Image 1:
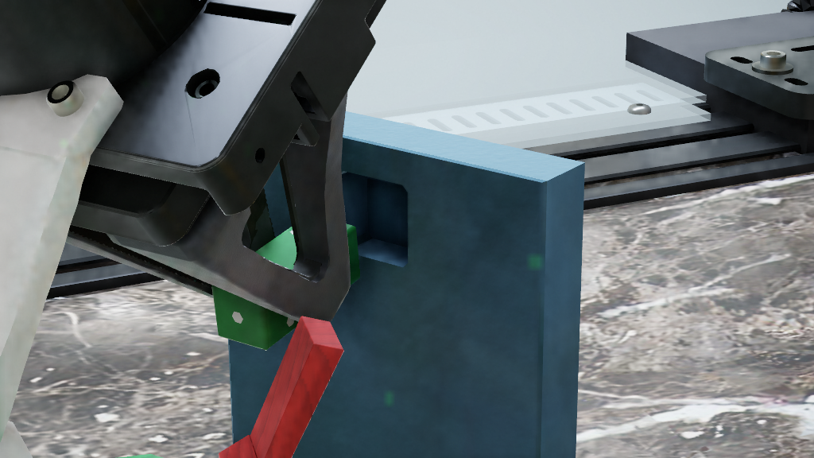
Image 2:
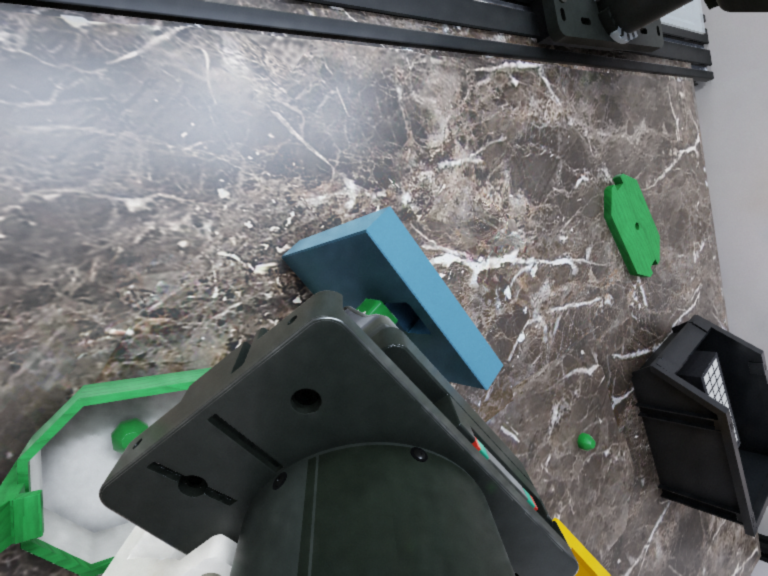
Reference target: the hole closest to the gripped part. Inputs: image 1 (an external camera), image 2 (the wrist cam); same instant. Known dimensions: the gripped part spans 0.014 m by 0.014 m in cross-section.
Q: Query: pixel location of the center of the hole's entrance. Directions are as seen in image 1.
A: x=373, y=219

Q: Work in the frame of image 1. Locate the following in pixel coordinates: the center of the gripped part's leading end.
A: x=335, y=245

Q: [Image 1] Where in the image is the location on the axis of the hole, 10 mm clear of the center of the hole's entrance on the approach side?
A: x=344, y=231

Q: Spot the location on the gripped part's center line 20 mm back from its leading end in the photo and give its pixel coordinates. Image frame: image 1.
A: x=282, y=284

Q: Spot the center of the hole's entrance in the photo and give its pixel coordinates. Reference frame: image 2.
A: x=406, y=318

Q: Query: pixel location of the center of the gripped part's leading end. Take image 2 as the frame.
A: x=382, y=308

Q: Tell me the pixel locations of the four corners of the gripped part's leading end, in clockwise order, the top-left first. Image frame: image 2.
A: x=366, y=296, x=380, y=299, x=399, y=320, x=384, y=317

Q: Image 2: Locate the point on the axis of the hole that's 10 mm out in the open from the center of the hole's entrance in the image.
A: x=393, y=334

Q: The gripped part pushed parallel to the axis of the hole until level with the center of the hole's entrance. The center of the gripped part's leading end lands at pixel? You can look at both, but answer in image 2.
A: x=386, y=304

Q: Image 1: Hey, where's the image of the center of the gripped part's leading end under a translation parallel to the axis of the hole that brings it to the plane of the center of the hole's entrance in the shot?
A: x=343, y=242

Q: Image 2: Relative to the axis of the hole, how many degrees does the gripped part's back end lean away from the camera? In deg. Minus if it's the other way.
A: 8

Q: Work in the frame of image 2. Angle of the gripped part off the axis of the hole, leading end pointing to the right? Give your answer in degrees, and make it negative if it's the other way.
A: 0

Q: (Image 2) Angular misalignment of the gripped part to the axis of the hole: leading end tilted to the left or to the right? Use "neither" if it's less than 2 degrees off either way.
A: neither
